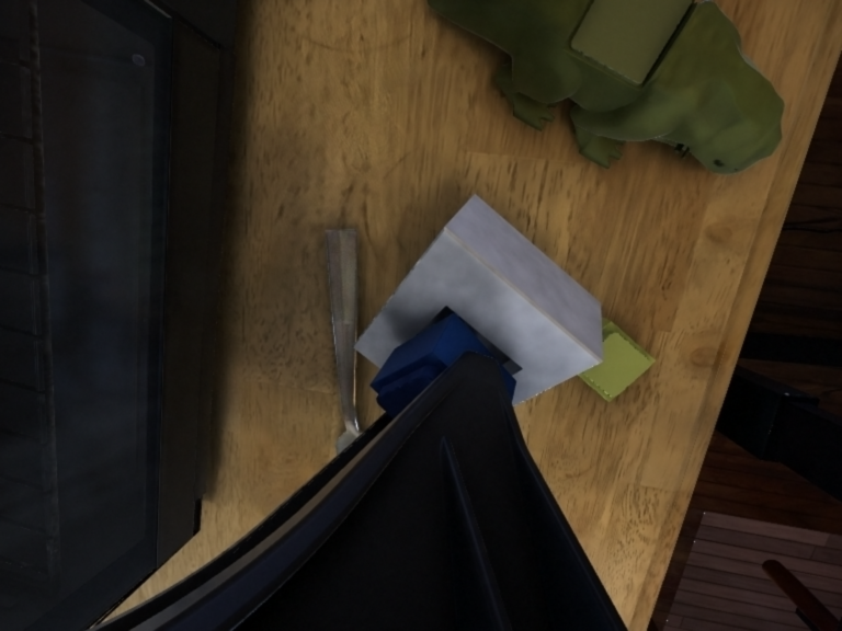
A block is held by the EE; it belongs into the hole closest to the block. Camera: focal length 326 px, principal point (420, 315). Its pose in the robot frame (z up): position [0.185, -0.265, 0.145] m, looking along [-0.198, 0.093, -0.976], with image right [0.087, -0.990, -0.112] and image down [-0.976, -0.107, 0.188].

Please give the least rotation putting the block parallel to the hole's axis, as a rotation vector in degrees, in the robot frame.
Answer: [0, 0, 0]

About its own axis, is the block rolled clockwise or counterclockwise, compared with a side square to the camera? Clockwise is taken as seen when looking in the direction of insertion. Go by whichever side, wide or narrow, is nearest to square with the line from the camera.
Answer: clockwise

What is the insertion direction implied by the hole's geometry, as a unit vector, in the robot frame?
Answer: [0.43, -0.25, -0.87]

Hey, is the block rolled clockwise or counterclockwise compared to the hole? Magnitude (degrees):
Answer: clockwise, 10.3°

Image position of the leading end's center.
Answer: (451, 364)

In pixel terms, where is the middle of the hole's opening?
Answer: (455, 360)

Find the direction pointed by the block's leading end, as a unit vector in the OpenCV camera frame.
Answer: [0.37, -0.56, 0.74]

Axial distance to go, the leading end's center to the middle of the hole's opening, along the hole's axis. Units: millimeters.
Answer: 2 mm

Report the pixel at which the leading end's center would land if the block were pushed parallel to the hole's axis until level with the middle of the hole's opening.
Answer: (453, 359)

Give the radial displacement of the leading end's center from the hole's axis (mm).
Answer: 1 mm
